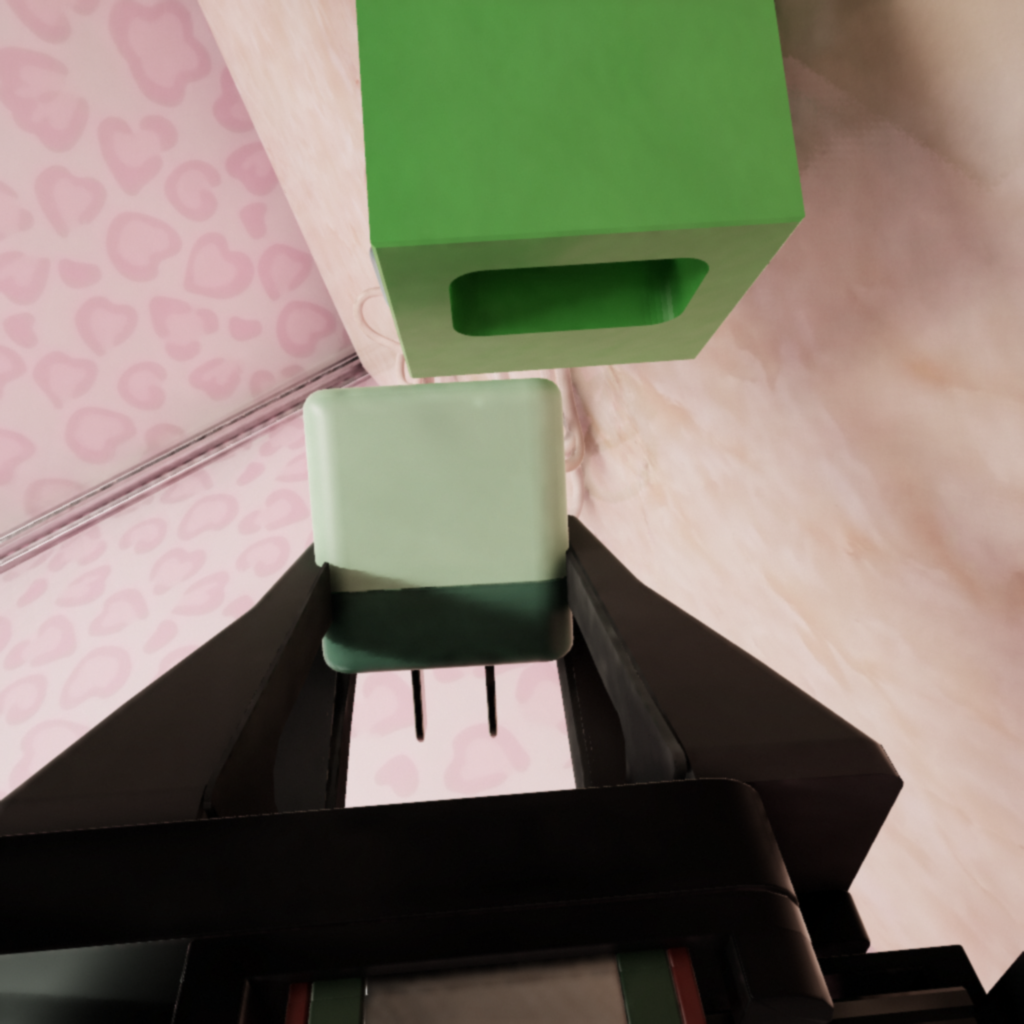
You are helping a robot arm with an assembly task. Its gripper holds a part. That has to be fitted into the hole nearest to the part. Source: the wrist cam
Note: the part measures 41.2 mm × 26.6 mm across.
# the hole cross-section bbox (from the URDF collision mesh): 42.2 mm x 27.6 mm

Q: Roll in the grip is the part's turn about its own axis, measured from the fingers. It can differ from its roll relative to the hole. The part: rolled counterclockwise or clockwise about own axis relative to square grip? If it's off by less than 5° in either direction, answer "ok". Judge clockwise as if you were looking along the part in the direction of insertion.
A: ok

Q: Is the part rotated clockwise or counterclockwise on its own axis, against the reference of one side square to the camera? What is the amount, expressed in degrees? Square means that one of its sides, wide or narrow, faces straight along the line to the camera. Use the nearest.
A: counterclockwise, 4°

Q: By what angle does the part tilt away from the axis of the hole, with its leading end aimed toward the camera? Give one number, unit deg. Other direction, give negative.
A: 15

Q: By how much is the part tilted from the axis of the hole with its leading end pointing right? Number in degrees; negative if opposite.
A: 2

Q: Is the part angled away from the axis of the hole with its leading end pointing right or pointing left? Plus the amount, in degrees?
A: right, 2°

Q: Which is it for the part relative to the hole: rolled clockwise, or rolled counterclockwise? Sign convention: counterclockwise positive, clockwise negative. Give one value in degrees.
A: 2

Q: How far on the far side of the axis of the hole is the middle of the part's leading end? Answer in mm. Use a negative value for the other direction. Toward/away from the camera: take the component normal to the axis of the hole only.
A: -1
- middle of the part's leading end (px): (435, 386)
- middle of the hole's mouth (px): (573, 300)
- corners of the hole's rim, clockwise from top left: (447, 272), (718, 255), (675, 323), (454, 338)
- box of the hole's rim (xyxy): [447, 255, 718, 338]
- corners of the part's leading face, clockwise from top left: (298, 389), (560, 375), (548, 383), (331, 394)
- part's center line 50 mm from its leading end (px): (453, 673)
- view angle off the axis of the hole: 67°
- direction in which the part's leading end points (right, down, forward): [-0.05, -0.99, -0.12]
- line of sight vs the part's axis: 87°
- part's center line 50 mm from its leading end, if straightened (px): (456, 687)
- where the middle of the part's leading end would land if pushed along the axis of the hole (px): (430, 311)
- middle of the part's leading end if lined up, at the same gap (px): (581, 374)
